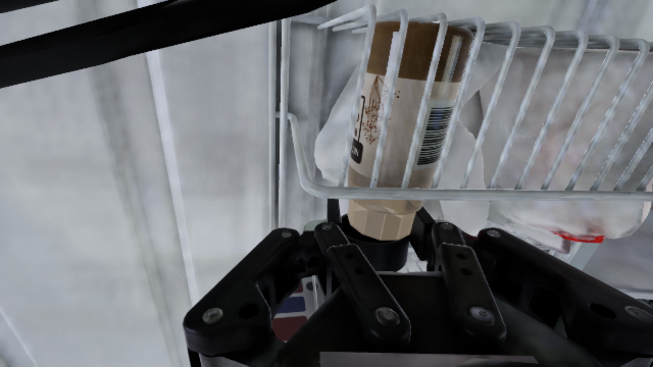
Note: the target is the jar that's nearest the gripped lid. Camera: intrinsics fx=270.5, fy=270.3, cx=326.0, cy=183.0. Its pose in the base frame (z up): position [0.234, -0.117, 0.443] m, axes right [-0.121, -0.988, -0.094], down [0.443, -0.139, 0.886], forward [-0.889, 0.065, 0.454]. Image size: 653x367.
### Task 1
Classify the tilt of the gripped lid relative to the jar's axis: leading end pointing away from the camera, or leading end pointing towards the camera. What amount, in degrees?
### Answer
Away, 6°
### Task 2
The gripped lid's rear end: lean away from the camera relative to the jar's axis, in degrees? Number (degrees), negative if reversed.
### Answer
-6
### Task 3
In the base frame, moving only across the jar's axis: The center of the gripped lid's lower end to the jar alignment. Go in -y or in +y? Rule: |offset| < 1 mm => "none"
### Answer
-y
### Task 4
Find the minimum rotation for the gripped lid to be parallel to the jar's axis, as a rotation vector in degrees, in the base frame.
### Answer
[-7, -7, 0]
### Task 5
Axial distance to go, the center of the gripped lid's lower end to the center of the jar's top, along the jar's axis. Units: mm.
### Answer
4 mm
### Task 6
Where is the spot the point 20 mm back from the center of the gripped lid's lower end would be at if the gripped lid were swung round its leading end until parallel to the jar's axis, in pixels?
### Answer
(367, 250)
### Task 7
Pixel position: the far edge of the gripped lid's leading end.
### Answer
(376, 210)
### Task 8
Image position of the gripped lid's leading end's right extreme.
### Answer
(410, 229)
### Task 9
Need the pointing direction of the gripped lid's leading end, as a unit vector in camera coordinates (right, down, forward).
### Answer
[0.00, -0.94, -0.33]
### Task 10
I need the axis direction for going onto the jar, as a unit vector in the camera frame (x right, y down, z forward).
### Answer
[0.09, -0.89, -0.45]
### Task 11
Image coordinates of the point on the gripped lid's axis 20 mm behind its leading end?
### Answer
(370, 253)
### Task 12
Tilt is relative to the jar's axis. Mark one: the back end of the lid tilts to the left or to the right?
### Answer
right
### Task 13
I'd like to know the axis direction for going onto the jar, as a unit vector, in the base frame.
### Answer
[0.00, 0.00, -1.00]
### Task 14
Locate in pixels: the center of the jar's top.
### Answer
(379, 220)
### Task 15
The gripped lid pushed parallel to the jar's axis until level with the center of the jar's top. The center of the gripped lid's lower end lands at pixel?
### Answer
(373, 219)
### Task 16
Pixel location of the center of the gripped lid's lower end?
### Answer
(372, 225)
